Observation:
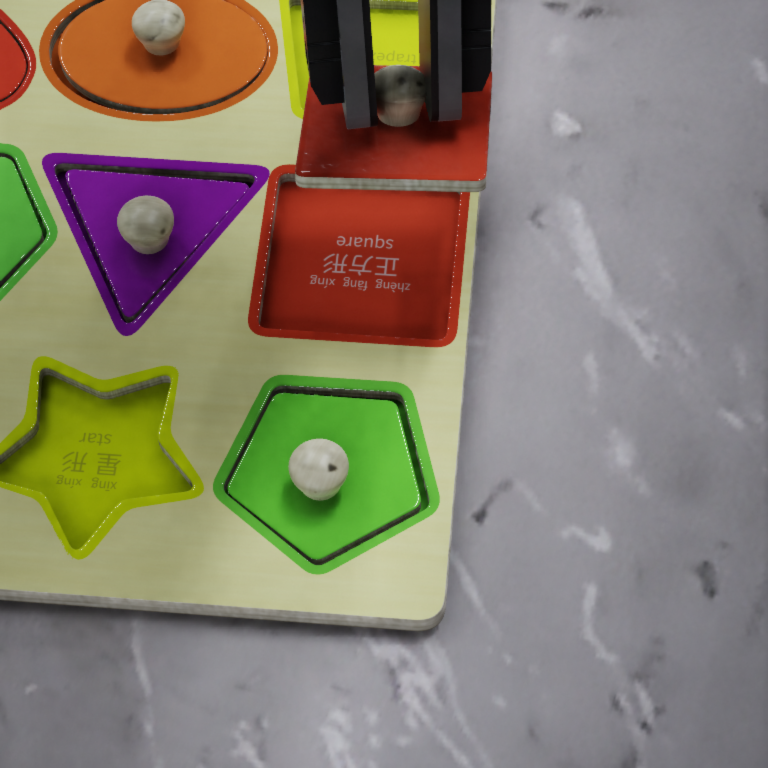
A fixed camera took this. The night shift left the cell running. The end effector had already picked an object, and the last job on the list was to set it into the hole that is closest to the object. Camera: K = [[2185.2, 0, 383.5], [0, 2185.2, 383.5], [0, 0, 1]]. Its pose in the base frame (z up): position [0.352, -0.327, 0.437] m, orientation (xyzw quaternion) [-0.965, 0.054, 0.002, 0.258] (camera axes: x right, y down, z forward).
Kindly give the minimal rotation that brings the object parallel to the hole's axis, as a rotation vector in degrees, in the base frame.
[16, -2, 0]

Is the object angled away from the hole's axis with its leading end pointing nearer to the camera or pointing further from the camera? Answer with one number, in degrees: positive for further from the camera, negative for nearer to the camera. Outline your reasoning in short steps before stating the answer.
Leading end at [396, 132]
10 mm back along its center line: [395, 96]
If it were straight, that would be at [395, 105]
The difference has a component of 10.2 px further from the camera
At about 3.65 px/mm, that's 10.2 / 3.65 = 2.8 mm
Its top leans asin(2.8 / 10) = 16° that way, so its leading end points nearer to the camera
Answer: -16

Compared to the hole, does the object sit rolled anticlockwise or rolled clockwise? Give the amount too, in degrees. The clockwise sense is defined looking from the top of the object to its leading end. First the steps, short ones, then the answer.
Across its leading end, its midline runs from [303, 130] to [489, 134]
Matched to the hole, that would run from [303, 128] to [489, 136]
So it's rolled about 2° anticlockwise
Answer: Anticlockwise, 2 deg

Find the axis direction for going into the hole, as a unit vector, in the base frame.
[0.00, 0.00, -1.00]

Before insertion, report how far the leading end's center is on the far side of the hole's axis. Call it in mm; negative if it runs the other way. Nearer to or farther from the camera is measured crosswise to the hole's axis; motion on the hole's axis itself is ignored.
7.7

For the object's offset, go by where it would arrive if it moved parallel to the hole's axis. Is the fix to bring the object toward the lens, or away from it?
Toward the lens, 7.7 mm.

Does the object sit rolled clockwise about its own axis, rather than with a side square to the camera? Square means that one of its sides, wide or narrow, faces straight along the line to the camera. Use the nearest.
Yes

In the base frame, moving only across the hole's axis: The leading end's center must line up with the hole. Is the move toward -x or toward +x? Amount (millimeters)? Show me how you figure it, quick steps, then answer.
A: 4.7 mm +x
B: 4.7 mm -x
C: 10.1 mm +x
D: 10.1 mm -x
Move to the right ≈ -9.7 mm, along [1.00, -0.05, 0.00]
Move further from the camera ≈ -7.7 mm, along [0.05, 1.00, 0.00]
x: -9.7 × 1.0 + -7.7 × 0.05 = -10.1 mm
Answer: D

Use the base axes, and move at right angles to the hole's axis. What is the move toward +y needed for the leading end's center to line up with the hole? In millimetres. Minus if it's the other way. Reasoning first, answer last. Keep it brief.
Move to the right ≈ -9.7 mm, along [1.00, -0.05, 0.00]
Move further from the camera ≈ -7.7 mm, along [0.05, 1.00, 0.00]
y: -9.7 × -0.05 + -7.7 × 1.0 = -7.2 mm
Answer: -7.2
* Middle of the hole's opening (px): [360, 253]
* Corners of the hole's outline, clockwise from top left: [278, 171], [462, 182], [447, 340], [256, 327]
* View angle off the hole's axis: 33 deg
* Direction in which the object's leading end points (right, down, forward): [0.02, 0.72, 0.69]
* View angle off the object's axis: 53 deg
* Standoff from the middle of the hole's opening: 36.6 mm
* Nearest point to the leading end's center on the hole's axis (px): [354, 163]
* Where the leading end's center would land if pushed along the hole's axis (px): [400, 224]
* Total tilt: 16 deg
